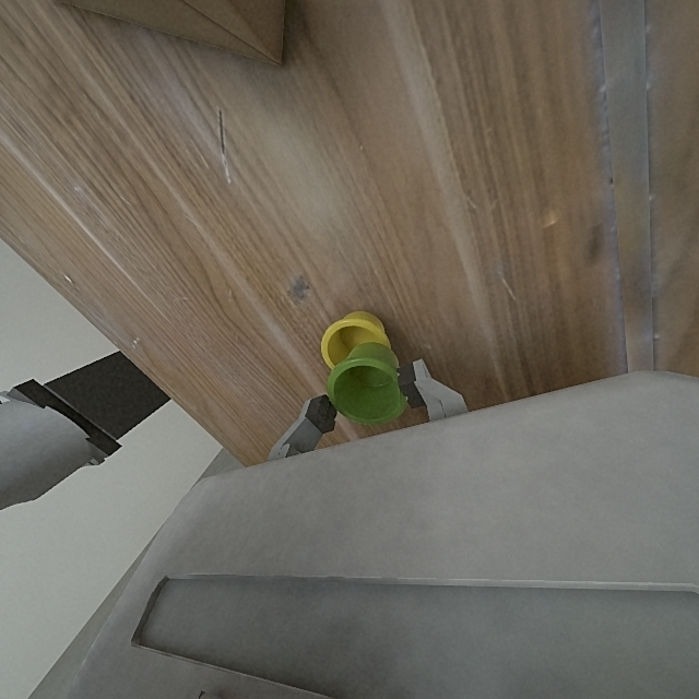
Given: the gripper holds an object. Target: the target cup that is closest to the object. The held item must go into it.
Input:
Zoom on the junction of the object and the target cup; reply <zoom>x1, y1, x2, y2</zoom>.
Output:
<zoom>270, 250, 450, 430</zoom>
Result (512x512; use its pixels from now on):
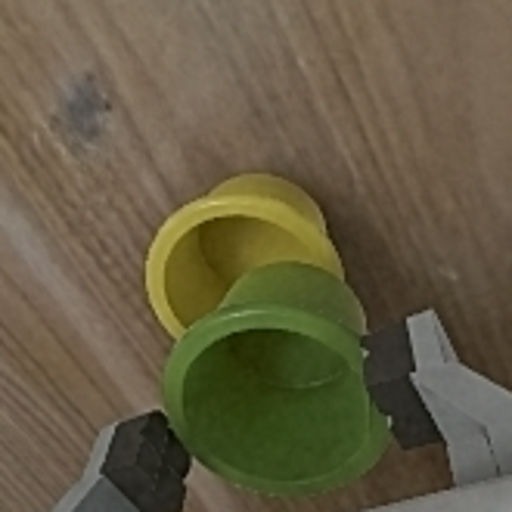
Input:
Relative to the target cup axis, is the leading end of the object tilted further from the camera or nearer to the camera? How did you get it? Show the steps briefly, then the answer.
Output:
Leading end at (291, 326)
30 mm back along its center line: (277, 393)
If it were straight, that would be at (279, 399)
The difference has a component of 4.7 px nearer to the camera
At about 3.42 px/mm, that's 4.7 / 3.42 = 1.4 mm
Its back end leans asin(1.4 / 30) = 3° that way, so its leading end points further from the camera
Answer: Further
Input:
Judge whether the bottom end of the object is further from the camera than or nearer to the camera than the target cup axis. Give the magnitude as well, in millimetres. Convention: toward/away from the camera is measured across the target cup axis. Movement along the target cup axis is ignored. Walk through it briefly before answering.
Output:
Leading end at (291, 326), target cup at (241, 291)
Gap along the axis ≈ 4.1 mm
Pushed straight in, it lands at (293, 318)
Its miss has a component of 14.1 px further from the camera
Scale that way ≈ 3.09 px/mm
Offset = 14.1 / 3.09 = 4.6 mm
Answer: 4.6 mm further
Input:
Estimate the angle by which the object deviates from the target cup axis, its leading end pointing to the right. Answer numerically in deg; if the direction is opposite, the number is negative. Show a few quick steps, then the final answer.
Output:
Leading end at (291, 326)
30 mm back along its center line: (277, 393)
If it were straight, that would be at (279, 399)
The difference has a component of 3.5 px to the left
At about 4.44 px/mm, that's 3.5 / 4.44 = 0.8 mm
Its back end leans asin(0.8 / 30) = 2° that way, so its leading end points to the right
Answer: 2
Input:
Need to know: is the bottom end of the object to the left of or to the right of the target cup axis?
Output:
Right
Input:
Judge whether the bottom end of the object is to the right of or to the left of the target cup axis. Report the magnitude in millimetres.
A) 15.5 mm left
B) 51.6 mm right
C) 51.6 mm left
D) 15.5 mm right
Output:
D
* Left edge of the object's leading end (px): (221, 308)
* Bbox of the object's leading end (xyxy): [220, 260, 366, 387]
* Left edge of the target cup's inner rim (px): (163, 271)
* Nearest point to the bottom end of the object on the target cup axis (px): (239, 298)
